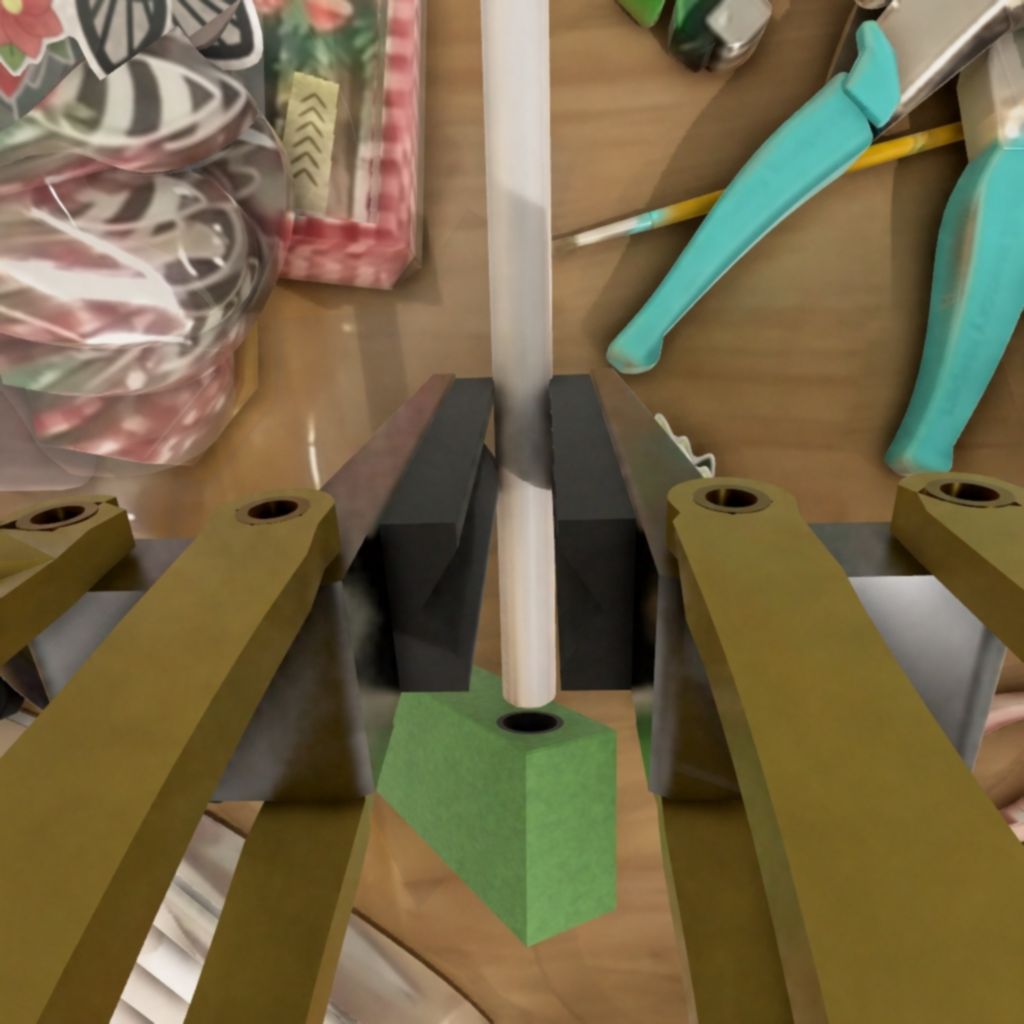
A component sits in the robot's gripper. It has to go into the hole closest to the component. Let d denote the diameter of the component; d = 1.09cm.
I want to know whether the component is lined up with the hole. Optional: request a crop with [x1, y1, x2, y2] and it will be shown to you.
[360, 480, 700, 820]
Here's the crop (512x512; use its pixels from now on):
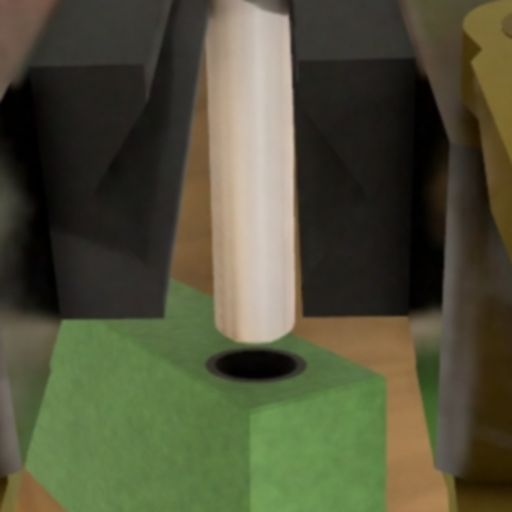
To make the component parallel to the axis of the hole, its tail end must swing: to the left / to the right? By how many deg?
right, 0.9°
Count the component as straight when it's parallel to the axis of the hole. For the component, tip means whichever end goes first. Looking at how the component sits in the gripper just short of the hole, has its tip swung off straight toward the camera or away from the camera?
Its tip has swung 12.5° away from the camera.
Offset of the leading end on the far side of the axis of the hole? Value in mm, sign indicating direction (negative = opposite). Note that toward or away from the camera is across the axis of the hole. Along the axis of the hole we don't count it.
-4
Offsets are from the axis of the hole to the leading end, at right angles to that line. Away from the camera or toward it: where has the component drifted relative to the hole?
Toward it
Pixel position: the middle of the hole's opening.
[256, 364]
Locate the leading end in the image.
[255, 325]
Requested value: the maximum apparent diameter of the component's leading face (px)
79 px
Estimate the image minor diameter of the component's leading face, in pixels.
41 px
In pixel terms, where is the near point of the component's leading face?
[255, 346]
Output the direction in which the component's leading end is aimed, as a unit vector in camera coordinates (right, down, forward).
[0.03, 0.97, 0.26]
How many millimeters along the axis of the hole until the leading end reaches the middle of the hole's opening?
7 mm
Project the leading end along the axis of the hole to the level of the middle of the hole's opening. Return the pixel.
[255, 374]
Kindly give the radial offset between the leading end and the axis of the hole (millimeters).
4 mm
